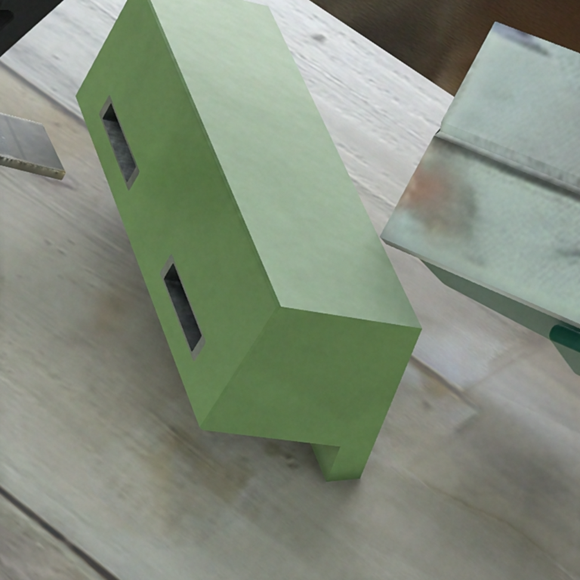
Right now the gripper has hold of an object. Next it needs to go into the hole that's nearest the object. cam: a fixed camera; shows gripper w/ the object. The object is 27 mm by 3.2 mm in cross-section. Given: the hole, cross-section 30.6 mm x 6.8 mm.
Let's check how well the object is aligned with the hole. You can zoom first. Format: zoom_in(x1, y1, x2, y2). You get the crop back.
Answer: zoom_in(0, 60, 210, 270)
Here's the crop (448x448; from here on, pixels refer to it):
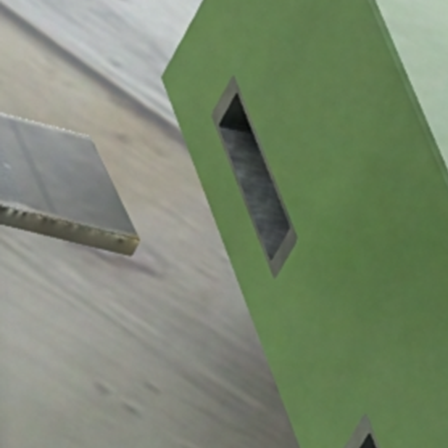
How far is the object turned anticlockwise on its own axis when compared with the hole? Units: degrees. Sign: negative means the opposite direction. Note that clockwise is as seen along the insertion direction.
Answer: 6
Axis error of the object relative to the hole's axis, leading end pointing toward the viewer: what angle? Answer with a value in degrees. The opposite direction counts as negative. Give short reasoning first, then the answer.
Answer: If it were straight, the object would be seen about 64° from end-on
It's seen about 63° from end-on
Its rear end leans 64 - 63 = 1° toward the viewer, so its leading end points away from the viewer
=> -1
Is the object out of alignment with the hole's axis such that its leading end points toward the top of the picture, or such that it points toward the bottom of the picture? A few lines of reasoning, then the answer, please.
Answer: Leading end at (111, 196)
10 mm back along its center line: (51, 180)
If it were straight, that would be at (50, 184)
The difference has a component of 4.1 px toward the top of the picture
At about 6.9 px/mm, that's 4.1 / 6.9 = 0.6 mm
Its rear end leans asin(0.6 / 10) = 3° that way, so its leading end points toward the bottom of the picture
=> down
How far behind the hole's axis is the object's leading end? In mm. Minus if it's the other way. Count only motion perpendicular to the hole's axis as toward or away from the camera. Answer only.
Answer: 12.3
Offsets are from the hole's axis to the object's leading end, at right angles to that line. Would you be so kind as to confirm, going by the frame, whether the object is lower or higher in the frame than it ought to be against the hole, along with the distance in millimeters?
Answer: Lower, 6.7 mm
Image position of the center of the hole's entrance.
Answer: (253, 175)
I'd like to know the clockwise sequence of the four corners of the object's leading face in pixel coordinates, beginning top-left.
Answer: (91, 135), (142, 240), (132, 258), (82, 152)
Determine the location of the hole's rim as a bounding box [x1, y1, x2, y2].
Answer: [218, 90, 290, 262]
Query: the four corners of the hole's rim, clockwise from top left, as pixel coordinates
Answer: (237, 90), (290, 227), (270, 262), (218, 125)
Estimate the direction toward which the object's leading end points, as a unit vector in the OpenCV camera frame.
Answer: [0.81, 0.19, 0.55]
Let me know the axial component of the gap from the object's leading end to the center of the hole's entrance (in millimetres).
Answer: 15.9 mm
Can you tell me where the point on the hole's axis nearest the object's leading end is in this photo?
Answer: (156, 157)
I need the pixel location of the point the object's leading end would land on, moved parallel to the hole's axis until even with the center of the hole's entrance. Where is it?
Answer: (207, 213)
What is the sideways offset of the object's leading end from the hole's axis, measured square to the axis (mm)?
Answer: 14.0 mm
